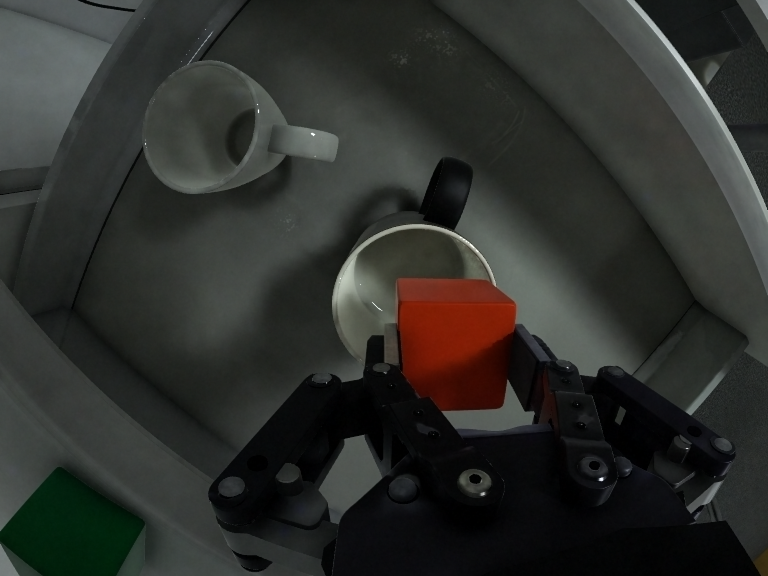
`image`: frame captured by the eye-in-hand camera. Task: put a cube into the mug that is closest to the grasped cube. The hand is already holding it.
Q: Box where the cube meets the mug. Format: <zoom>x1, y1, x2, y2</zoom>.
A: <zoom>240, 130, 570, 460</zoom>
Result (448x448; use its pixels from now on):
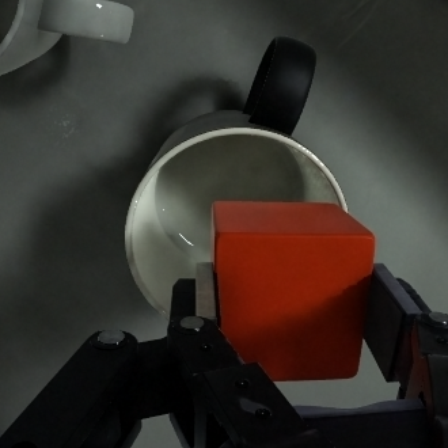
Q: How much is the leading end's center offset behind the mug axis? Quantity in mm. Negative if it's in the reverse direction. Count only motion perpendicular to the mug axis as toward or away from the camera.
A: 11.0
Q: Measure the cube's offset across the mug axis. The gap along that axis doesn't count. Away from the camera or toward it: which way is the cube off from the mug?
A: away
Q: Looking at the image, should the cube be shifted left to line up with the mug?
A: Yes
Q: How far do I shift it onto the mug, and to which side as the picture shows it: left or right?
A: 10.3 mm to the left
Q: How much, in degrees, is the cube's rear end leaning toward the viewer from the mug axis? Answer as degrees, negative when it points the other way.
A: 4
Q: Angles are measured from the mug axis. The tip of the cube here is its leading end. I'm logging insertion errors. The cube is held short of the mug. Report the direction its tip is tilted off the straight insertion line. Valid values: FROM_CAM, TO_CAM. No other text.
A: FROM_CAM
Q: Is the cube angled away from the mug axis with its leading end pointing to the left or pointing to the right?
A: Left
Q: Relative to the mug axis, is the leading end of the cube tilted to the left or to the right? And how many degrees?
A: 2° left
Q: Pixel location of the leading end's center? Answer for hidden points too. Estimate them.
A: (271, 263)
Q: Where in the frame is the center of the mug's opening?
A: (238, 242)
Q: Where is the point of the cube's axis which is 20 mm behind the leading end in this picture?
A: (279, 280)
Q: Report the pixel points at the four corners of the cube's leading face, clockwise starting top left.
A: (211, 200), (336, 202), (325, 320), (208, 320)
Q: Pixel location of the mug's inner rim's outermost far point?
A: (264, 333)
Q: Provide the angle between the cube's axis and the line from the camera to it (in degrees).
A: 20
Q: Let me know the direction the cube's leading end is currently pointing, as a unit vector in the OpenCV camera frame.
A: [0.00, -0.22, 0.98]
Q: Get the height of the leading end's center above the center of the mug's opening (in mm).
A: 3.2
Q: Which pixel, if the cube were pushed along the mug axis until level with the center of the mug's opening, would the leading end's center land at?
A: (270, 260)
